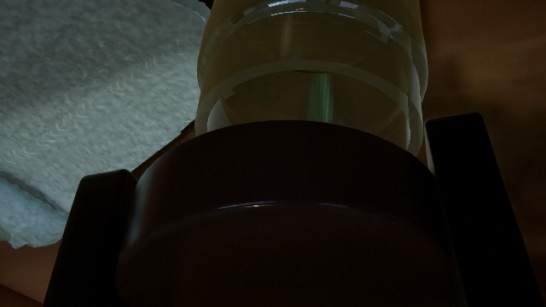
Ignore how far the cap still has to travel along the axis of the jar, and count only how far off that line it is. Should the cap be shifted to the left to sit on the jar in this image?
No
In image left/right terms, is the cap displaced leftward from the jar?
Yes
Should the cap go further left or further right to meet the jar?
right
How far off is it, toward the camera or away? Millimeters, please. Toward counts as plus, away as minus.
+5 mm
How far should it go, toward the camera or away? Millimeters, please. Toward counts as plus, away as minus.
-5 mm
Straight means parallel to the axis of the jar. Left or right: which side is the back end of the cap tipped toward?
Right
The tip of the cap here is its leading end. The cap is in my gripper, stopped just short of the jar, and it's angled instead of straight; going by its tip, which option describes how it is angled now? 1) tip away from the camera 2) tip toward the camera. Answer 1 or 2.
1
